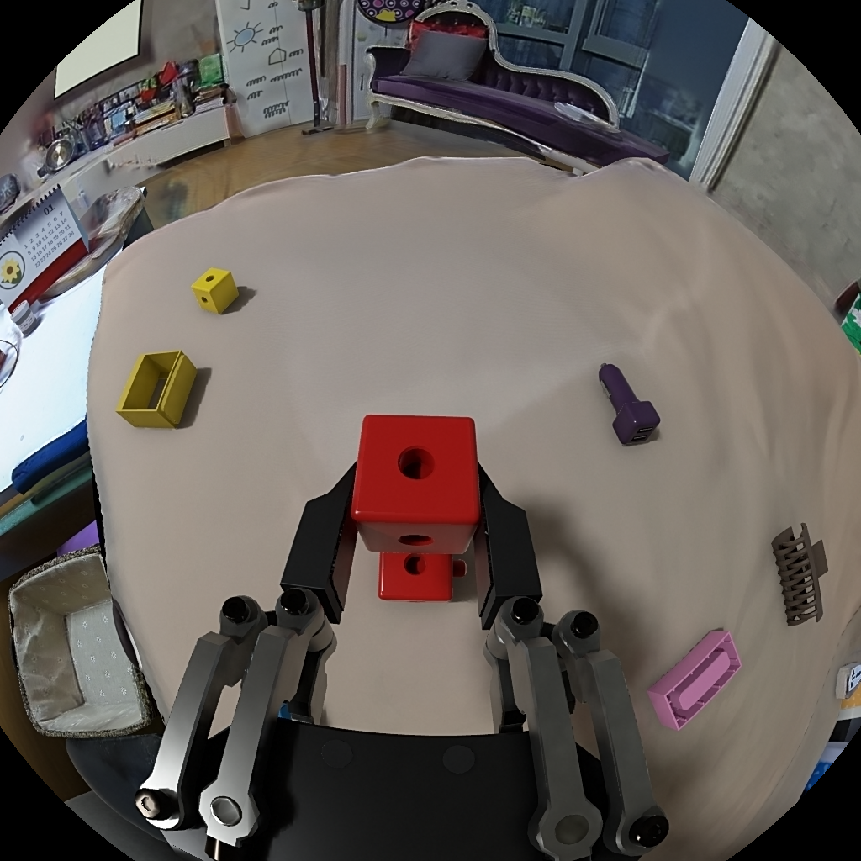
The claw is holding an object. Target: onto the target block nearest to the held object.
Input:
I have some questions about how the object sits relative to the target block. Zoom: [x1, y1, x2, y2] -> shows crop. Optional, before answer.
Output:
[330, 410, 600, 680]
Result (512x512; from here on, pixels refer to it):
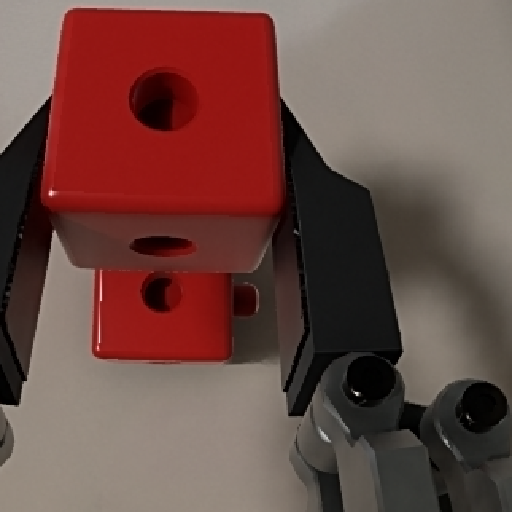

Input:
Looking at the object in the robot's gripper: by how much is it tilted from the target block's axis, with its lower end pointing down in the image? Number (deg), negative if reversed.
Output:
6

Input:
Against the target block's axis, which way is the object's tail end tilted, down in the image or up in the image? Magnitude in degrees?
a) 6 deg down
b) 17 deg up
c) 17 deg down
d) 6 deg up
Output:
d

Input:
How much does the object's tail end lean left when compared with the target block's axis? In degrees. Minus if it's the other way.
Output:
0

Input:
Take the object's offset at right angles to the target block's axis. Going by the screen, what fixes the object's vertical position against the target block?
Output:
Bring it higher

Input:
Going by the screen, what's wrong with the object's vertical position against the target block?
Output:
It's low
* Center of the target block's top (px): (165, 223)
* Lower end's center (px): (165, 187)
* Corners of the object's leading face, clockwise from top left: (84, 106), (252, 110), (257, 274), (69, 269)
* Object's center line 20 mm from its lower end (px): (165, 142)
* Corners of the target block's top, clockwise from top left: (107, 98), (229, 101), (232, 358), (93, 355)
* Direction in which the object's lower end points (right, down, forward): [-0.03, 0.57, 0.82]

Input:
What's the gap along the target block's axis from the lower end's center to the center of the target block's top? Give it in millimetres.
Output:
Hard to tell when looking along the axis: roughly 35 to 54 mm. A look from the side would help.
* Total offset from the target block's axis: 3.1 mm
